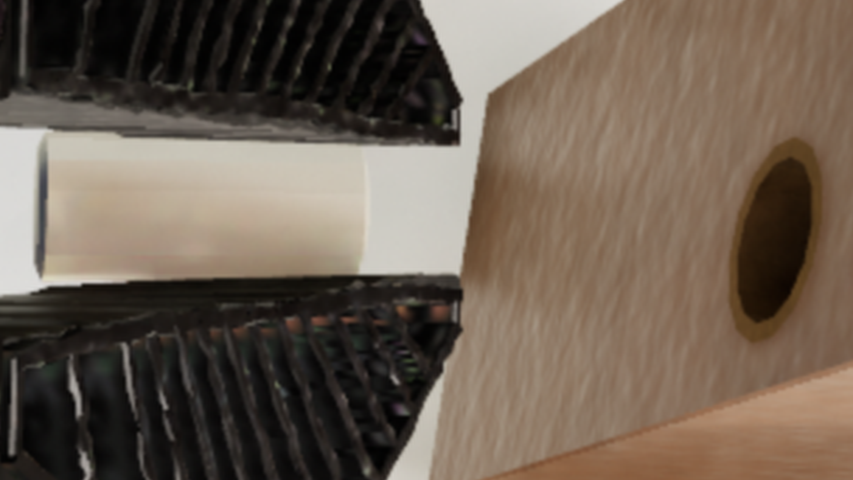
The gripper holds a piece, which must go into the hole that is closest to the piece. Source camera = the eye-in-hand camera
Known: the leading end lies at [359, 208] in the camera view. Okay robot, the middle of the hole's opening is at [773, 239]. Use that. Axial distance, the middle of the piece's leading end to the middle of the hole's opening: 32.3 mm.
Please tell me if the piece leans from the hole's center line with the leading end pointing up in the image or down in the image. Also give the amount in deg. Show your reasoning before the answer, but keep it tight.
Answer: Leading end at [359, 208]
20 mm back along its center line: [105, 207]
If it were straight, that would be at [115, 157]
The difference has a component of 51.4 px down in the image
At about 12.56 px/mm, that's 51.4 / 12.56 = 4.1 mm
Its back end leans asin(4.1 / 20) = 12° that way, so its leading end points up in the image
So: Up, 12°
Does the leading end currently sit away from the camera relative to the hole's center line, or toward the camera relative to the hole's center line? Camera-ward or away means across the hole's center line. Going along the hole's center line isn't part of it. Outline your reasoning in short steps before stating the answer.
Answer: Leading end at [359, 208], hole at [773, 239]
Gap along the axis ≈ 32.3 mm
Pushed straight in, it lands at [709, 282]
Its miss has a component of 52.7 px away from the camera
Scale that way ≈ 4.45 px/mm
Offset = 52.7 / 4.45 = 11.8 mm
So: Away
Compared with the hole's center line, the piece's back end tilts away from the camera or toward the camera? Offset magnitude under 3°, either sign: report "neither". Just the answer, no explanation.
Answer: Away
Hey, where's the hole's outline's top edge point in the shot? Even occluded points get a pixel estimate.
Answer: [792, 156]
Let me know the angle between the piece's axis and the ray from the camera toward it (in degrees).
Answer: 80°
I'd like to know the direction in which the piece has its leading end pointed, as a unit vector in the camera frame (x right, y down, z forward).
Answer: [0.91, 0.03, 0.42]
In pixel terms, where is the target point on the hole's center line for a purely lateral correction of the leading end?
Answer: [410, 158]
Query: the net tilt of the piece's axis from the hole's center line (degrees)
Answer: 13°
